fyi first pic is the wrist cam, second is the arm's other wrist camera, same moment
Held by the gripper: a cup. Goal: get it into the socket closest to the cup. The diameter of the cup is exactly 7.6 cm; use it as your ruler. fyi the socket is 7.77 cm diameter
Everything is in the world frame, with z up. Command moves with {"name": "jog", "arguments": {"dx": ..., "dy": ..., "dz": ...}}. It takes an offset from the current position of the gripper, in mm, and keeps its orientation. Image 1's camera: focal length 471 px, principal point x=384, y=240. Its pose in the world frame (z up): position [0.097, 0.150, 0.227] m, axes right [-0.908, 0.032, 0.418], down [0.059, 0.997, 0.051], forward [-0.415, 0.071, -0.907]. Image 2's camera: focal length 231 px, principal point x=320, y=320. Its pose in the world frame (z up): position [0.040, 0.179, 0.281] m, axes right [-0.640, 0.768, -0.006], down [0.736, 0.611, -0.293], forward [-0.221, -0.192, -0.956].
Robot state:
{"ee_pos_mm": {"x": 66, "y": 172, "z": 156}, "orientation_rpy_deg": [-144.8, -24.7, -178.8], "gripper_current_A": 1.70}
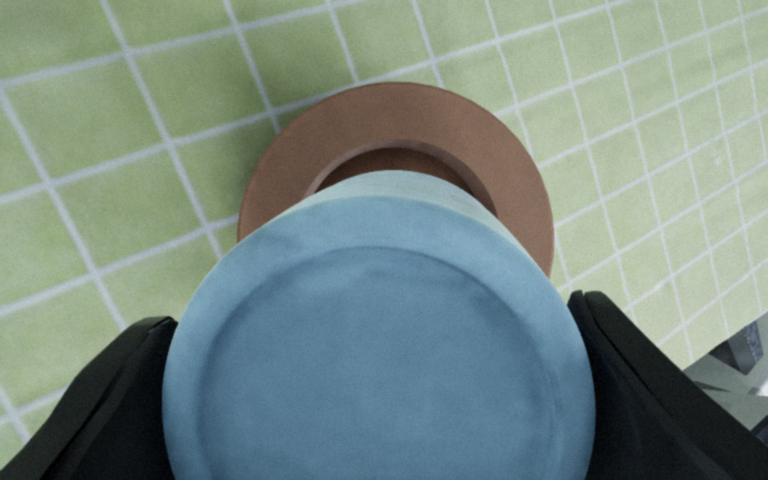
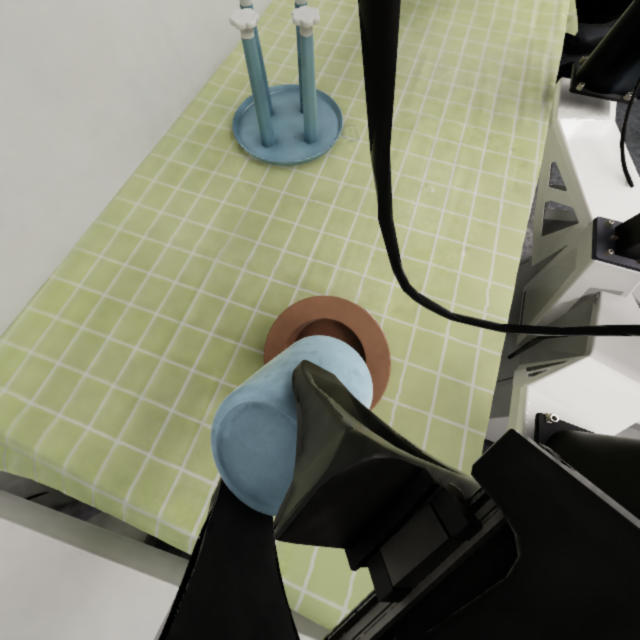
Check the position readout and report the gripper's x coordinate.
66

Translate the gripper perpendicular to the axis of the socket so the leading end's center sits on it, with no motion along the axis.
{"name": "jog", "arguments": {"dx": -4, "dy": -13, "dz": 2}}
